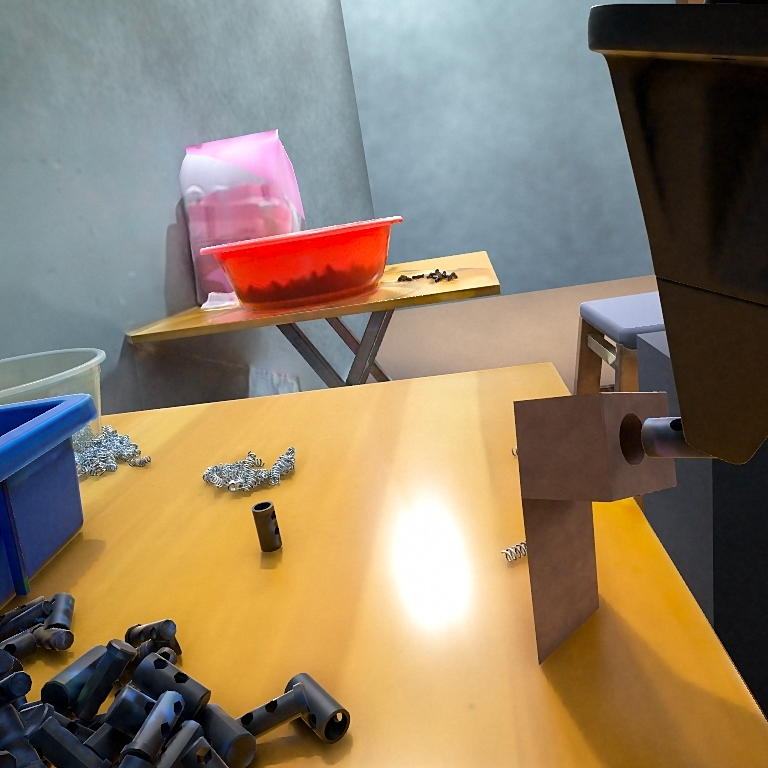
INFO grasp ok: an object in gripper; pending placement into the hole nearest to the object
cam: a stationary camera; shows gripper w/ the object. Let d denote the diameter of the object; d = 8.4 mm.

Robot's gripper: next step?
Swing the object's back end 5° toward the camera, pivoting on its leading end. Move the object 3 mm away from the camera. Then push it straight in.
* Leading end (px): (648, 437)
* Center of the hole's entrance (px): (632, 439)
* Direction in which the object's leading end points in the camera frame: [-0.70, 0.08, 0.71]
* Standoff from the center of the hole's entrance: 5 mm
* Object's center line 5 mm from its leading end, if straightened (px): (672, 436)
